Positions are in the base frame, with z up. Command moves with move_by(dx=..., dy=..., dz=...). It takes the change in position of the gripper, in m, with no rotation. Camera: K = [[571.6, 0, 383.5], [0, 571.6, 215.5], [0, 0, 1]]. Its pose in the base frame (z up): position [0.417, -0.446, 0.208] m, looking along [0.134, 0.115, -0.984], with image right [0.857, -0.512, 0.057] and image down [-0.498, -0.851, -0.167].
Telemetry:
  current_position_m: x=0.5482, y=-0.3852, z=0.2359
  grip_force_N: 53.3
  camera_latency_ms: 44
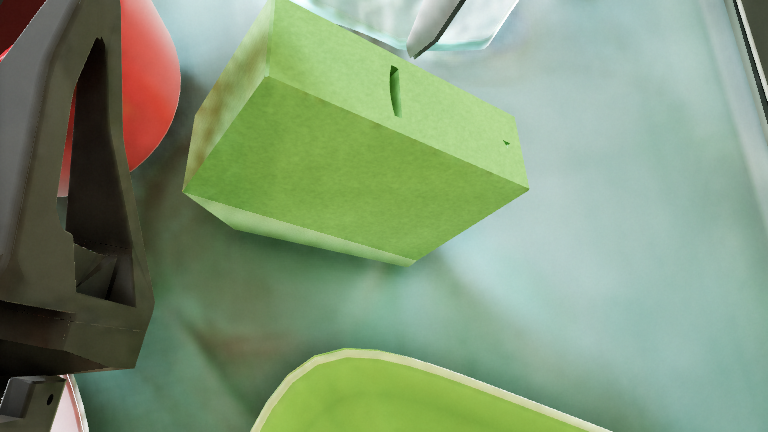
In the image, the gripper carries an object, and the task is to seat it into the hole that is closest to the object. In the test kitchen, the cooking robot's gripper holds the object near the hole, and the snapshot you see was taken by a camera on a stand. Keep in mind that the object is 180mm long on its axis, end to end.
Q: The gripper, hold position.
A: move_by(dx=0.0000, dy=0.0000, dz=0.0000)
